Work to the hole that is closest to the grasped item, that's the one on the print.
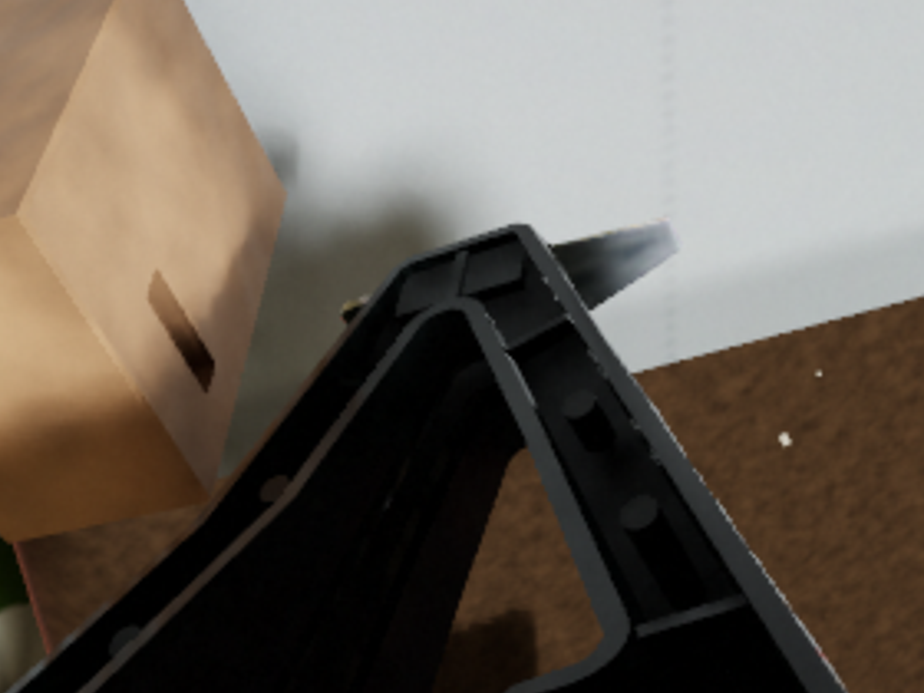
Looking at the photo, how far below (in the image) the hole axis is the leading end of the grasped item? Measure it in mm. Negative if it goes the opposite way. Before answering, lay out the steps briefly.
Leading end at x=361, y=343, hole at x=182, y=331
Gap along the axis ≈ 18.1 mm
Pushed straight in, it lands at x=191, y=382
Its miss has a component of 51.7 px down in the image
Scale that way ≈ 10.21 px/mm
Offset = 51.7 / 10.21 = 5.1 mm
Final answer: 5.1
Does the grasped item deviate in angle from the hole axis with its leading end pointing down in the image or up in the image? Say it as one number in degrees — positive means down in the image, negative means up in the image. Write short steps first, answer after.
Leading end at x=361, y=343
30 mm back along its center line: x=659, y=244
If it were straight, that would be at x=668, y=274
The difference has a component of 31.2 px up in the image
At about 11.15 px/mm, that's 31.2 / 11.15 = 2.8 mm
Its back end leans asin(2.8 / 30) = 5° that way, so its leading end points down in the image
Final answer: 5
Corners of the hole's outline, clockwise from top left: x=156, y=266, x=215, y=363, x=207, y=396, x=145, y=298
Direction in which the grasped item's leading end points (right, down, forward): [-0.91, 0.32, 0.27]
